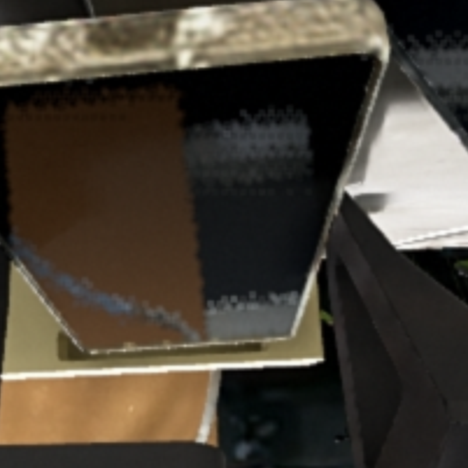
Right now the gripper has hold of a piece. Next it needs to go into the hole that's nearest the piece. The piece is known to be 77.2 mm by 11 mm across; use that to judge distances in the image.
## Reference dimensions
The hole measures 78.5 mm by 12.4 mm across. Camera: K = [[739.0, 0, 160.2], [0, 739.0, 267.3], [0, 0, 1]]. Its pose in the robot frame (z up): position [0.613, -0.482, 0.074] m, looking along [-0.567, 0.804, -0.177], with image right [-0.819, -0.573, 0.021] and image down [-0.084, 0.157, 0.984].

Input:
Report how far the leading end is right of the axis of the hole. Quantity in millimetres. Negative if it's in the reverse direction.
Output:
9

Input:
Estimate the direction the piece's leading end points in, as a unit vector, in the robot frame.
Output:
[-0.63, 0.76, 0.17]

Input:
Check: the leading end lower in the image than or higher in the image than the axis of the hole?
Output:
higher

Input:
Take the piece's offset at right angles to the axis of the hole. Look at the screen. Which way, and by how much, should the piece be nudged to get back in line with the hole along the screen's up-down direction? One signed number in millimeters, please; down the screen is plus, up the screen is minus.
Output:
+2 mm

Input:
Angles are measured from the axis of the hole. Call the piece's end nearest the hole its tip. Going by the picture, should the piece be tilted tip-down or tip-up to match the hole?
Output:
tip-up

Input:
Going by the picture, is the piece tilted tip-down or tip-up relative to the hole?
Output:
tip-down

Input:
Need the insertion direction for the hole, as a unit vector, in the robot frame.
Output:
[-0.60, 0.80, 0.00]

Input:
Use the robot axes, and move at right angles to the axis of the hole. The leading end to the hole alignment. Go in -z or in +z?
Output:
+z

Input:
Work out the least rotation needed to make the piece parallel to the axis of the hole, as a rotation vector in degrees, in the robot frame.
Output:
[-8, -6, -3]

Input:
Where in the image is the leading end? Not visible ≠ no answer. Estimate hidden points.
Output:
(187,333)

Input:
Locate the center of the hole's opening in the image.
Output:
(162,340)

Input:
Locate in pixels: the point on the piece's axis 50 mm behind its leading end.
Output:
(178,289)

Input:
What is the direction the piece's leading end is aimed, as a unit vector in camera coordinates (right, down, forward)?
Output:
[0.08, 0.34, 0.94]

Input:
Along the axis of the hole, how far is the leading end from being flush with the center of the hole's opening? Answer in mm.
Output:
Unclear when looking along the axis: about 0 to 12 mm. A side view would help.

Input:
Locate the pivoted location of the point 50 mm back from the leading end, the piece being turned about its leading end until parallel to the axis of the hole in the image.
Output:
(187,318)

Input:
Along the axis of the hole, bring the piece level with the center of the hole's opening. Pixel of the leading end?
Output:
(186,335)

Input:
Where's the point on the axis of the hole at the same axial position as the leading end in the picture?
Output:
(161,338)
